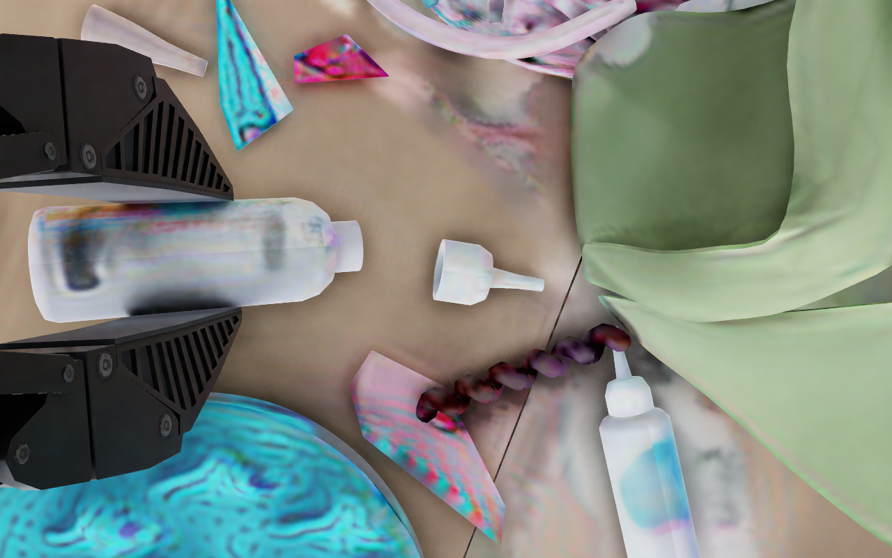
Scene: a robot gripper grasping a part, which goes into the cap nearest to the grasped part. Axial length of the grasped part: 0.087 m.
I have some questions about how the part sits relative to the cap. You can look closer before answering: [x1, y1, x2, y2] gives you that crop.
[200, 50, 530, 380]
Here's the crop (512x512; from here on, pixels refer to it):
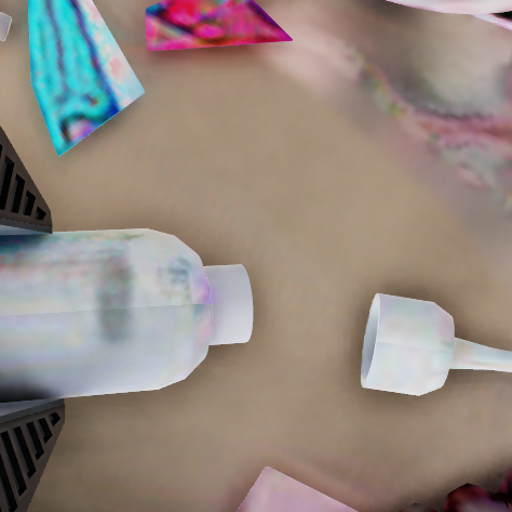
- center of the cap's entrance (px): (370, 340)
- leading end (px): (242, 303)
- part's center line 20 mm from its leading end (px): (141, 309)
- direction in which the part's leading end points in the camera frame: [0.93, -0.08, 0.36]
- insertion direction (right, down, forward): [0.98, 0.15, 0.15]
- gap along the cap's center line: 27 mm
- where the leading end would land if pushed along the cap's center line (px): (377, 324)
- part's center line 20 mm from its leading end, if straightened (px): (141, 287)
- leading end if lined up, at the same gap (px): (239, 320)

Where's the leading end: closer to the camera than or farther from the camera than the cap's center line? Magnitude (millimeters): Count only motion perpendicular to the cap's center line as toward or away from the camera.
6 mm closer

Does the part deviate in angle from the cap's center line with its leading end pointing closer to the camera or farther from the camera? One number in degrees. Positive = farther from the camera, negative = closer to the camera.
13

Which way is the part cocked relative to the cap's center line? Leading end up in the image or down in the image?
up

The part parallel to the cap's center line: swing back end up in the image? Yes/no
yes
